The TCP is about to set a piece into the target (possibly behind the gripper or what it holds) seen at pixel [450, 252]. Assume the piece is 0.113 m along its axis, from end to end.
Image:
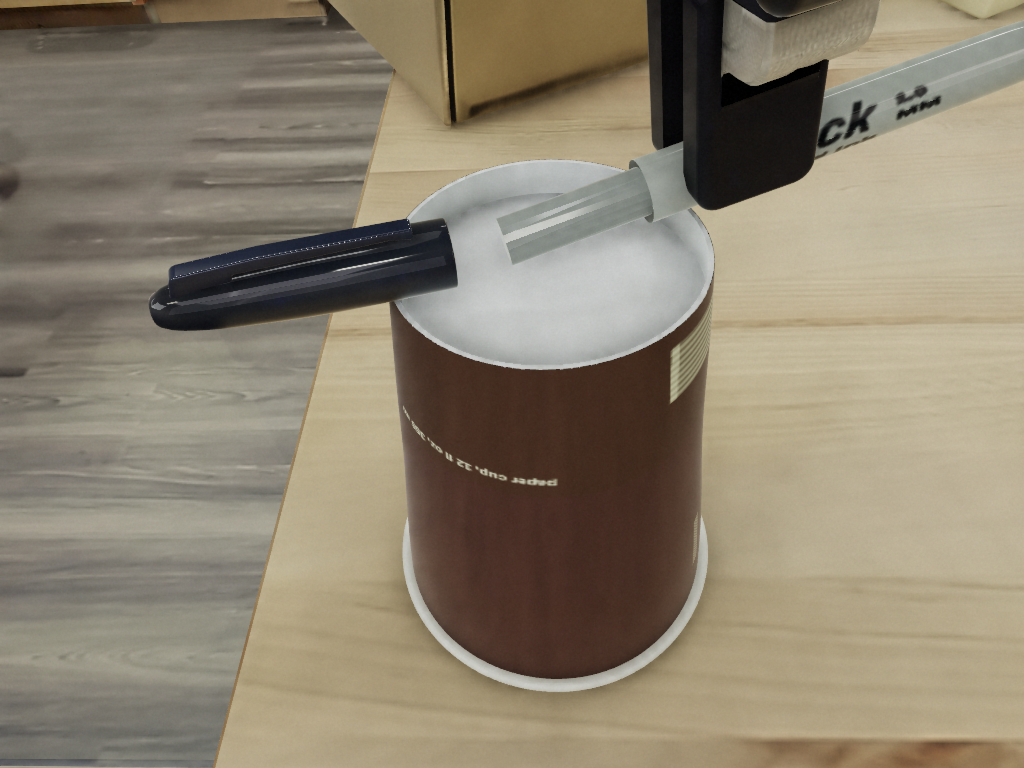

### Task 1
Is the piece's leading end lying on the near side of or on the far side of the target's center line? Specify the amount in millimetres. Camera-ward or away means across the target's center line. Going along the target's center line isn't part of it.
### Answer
Can't tell exactly from this view: somewhere between 3 mm to the near side and 7 mm to the far side. A closer look or another angle would help.

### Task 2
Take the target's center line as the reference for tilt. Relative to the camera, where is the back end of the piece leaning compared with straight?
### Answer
Toward the camera
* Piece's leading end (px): x=504, y=242
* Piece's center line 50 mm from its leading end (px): x=761, y=147
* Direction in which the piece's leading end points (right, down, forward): [-0.94, 0.35, 0.00]
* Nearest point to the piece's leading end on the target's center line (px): x=507, y=241
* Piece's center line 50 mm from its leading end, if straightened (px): x=758, y=191
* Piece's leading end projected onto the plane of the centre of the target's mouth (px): x=449, y=253
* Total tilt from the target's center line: 11 degrees
